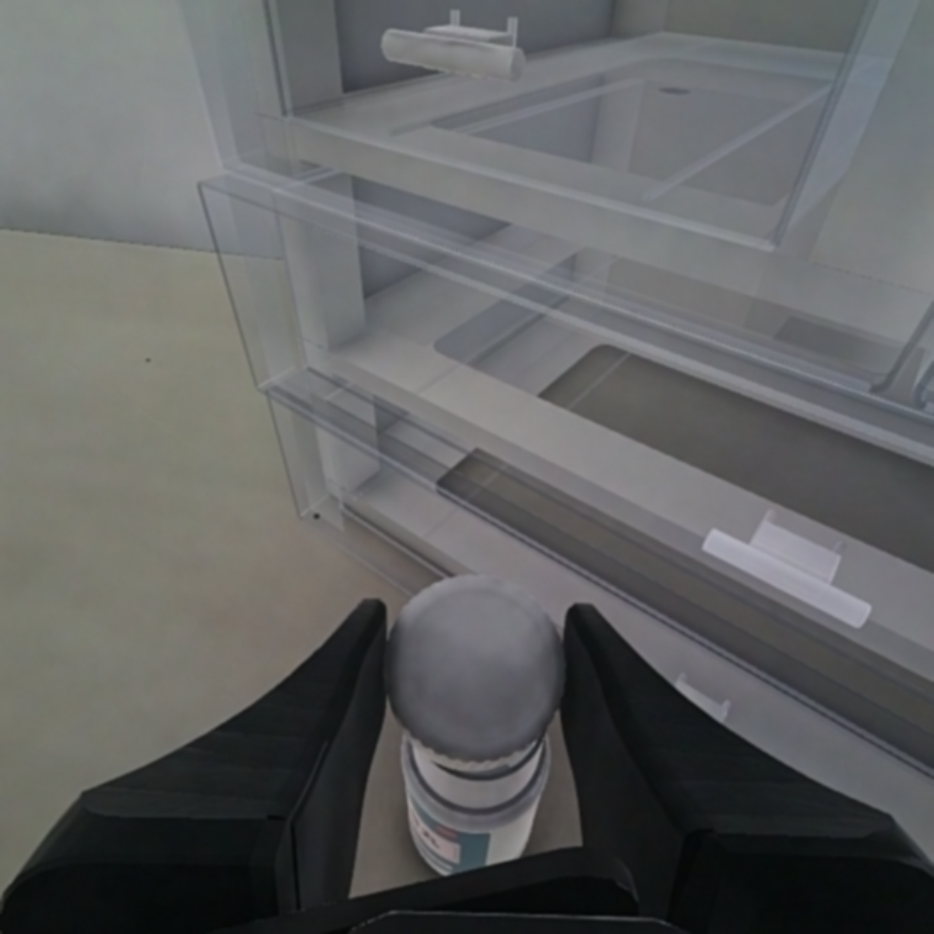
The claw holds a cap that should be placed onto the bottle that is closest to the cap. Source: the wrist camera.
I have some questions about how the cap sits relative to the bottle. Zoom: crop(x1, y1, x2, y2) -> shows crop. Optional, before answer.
crop(340, 550, 620, 830)
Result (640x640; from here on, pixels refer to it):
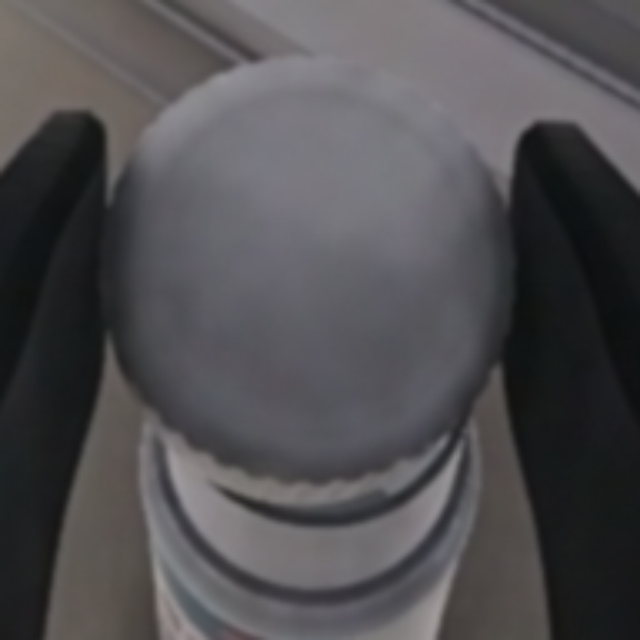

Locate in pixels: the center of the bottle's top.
(318, 360)

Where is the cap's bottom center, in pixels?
(299, 297)

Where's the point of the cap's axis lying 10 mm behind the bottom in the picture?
(304, 272)

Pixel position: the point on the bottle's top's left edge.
(161, 345)

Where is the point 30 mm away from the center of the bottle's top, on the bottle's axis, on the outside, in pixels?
(333, 194)

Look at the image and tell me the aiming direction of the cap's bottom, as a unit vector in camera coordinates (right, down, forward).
[-0.04, 0.53, 0.85]

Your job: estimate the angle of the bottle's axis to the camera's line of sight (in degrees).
25

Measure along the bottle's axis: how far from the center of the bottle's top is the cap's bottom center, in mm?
7 mm

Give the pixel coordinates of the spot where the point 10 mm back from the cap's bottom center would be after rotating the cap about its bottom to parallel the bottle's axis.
(302, 243)

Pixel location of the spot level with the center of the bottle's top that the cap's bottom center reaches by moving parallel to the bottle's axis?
(296, 332)

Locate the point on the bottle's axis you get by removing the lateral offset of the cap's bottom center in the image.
(321, 325)

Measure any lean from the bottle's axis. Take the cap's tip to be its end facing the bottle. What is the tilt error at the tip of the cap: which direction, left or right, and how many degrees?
Left, 2°

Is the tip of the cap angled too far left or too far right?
Too far left

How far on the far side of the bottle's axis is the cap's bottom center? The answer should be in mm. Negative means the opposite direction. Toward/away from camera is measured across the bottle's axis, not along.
3

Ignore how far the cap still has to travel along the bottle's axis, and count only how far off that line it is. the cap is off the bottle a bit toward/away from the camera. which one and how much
away, 3 mm

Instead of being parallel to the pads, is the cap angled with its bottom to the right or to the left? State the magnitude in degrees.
1 degree left

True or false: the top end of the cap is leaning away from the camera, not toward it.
False
